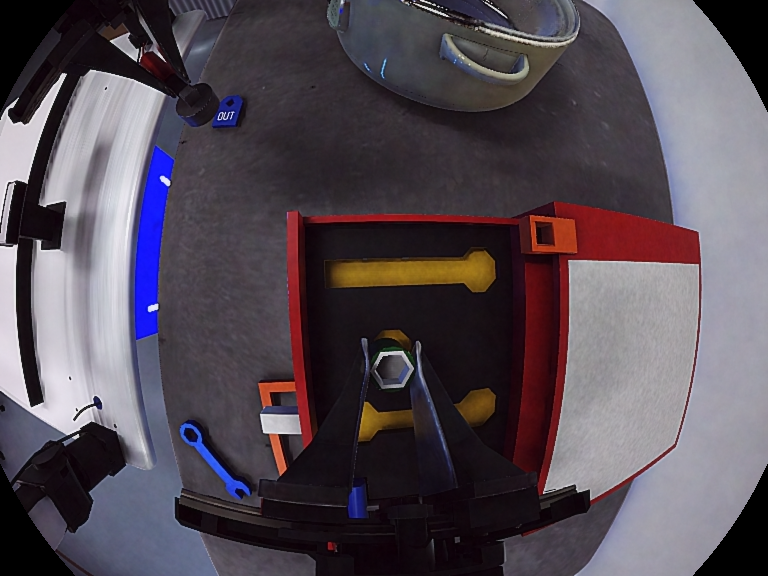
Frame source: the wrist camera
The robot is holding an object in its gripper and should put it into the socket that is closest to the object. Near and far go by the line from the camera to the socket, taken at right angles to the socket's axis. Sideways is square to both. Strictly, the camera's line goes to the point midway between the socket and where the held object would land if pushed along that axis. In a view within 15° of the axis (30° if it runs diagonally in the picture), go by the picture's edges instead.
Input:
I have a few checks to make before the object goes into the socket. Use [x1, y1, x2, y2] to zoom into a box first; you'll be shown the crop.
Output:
[330, 280, 430, 380]
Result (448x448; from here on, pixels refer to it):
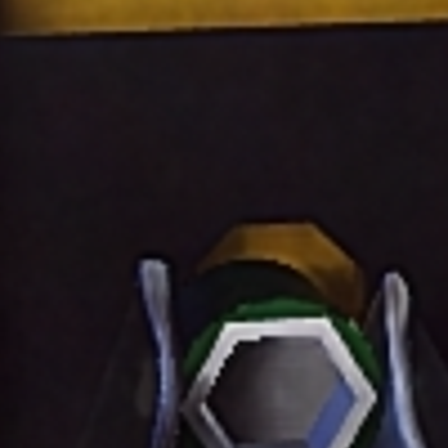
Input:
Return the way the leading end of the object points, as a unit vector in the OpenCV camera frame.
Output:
[-0.12, 0.00, 0.99]
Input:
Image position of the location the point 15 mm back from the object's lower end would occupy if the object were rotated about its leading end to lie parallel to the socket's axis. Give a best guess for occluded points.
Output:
[266, 383]
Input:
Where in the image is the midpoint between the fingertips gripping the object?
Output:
[264, 308]
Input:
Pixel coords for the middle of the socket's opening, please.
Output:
[274, 314]
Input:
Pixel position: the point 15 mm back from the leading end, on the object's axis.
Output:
[267, 381]
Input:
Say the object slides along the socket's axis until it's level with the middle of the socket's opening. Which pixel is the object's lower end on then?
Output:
[233, 317]
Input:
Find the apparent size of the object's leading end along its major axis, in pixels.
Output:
185
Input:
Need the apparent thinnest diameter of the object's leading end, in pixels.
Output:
176
